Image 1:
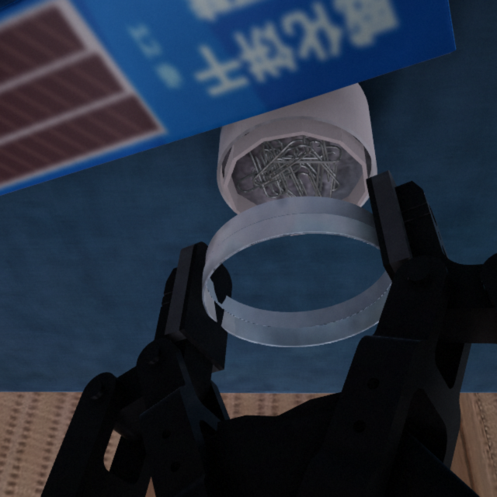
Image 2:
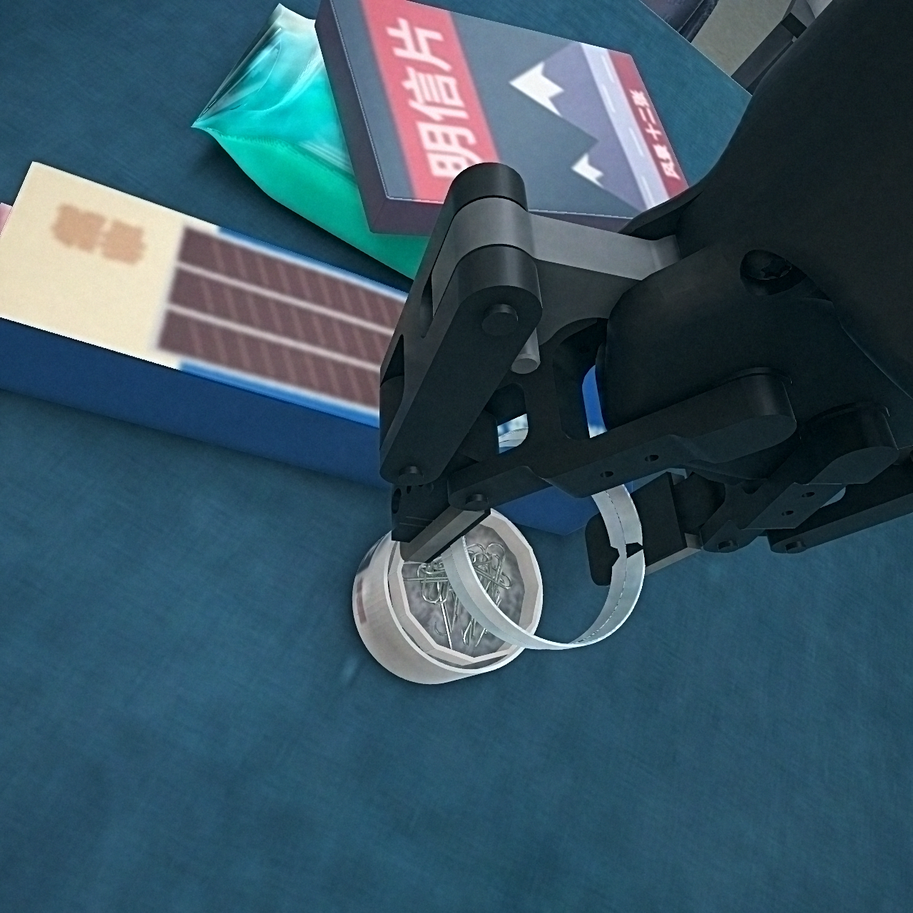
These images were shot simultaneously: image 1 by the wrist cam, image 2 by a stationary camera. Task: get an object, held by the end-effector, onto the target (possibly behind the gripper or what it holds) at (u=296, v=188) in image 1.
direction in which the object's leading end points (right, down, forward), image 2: [-0.47, 0.33, 0.82]
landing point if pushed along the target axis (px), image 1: (296, 182)
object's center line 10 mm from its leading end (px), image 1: (301, 288)
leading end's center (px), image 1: (298, 261)
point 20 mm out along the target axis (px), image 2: (502, 563)
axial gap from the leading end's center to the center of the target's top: 34 mm
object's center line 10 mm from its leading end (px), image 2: (551, 534)
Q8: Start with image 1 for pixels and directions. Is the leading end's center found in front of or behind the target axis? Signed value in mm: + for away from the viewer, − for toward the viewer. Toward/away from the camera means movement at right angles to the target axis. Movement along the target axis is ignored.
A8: -3
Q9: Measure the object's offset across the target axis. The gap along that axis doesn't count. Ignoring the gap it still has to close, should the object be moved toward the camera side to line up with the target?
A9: No
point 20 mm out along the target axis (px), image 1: (297, 232)
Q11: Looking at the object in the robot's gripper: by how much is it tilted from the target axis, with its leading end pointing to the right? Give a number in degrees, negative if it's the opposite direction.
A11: -4
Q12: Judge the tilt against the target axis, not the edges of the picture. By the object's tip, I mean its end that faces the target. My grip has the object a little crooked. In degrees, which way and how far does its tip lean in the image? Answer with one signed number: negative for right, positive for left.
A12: 4°
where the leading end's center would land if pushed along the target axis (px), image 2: (476, 571)
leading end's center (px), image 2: (530, 543)
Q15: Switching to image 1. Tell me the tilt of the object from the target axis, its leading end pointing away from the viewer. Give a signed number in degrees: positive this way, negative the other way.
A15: 0
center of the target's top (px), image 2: (473, 578)
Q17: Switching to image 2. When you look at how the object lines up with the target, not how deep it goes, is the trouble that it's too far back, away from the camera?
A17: Yes
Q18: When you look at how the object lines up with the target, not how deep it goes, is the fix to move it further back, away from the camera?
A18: No
